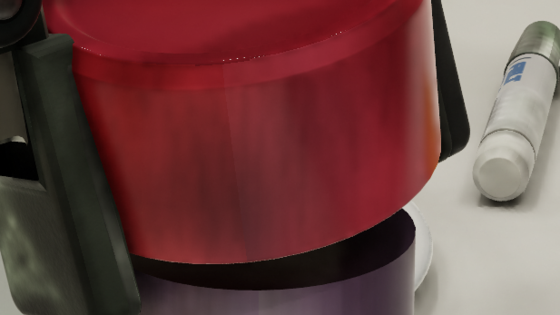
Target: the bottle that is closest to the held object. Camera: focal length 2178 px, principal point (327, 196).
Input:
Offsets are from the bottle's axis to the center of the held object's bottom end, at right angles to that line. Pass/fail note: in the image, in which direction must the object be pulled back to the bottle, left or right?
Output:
Right

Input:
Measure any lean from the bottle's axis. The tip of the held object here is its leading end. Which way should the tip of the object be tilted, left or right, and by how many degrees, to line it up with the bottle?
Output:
Left, 6 degrees

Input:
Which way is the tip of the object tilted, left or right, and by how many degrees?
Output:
Right, 6 degrees

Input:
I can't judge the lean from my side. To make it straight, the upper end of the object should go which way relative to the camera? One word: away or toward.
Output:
away

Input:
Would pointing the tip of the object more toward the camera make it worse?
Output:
No
